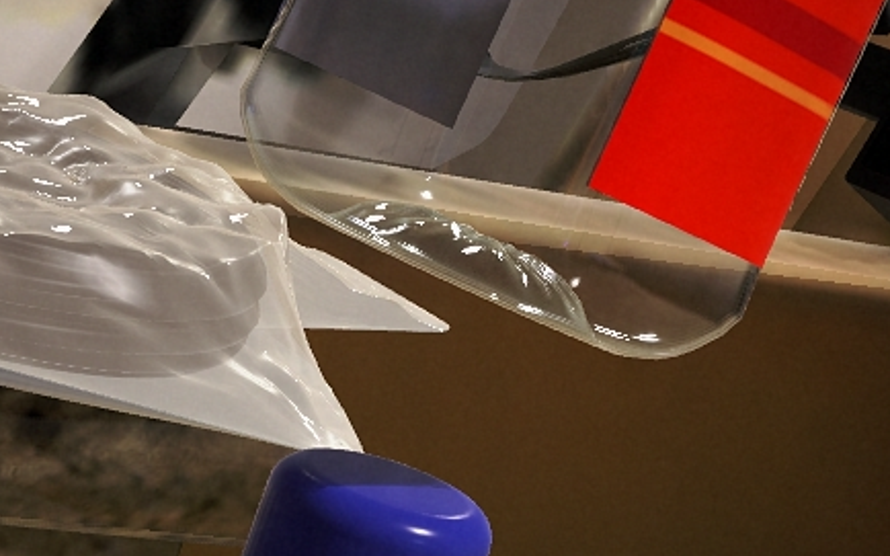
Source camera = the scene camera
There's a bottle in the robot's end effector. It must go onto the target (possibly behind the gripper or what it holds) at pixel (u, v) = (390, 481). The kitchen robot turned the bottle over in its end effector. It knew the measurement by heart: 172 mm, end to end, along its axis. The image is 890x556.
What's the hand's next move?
Swing the bottle's upper end 6.5° to the left and 11.0° nearer to the camera, pivoting on its leading end. Then slide it straight on.
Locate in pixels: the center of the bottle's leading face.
(457, 282)
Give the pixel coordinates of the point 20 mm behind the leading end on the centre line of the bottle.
(521, 142)
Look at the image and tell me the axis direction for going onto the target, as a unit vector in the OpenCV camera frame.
[-0.29, 0.92, 0.24]
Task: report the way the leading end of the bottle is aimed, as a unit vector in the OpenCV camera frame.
[-0.41, 0.91, 0.05]
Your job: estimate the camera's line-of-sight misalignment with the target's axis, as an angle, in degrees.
75.2
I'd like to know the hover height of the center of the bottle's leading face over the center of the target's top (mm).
28.1
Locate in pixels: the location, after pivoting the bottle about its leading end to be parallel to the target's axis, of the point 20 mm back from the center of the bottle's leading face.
(504, 138)
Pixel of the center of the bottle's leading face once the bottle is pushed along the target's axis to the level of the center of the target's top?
(393, 481)
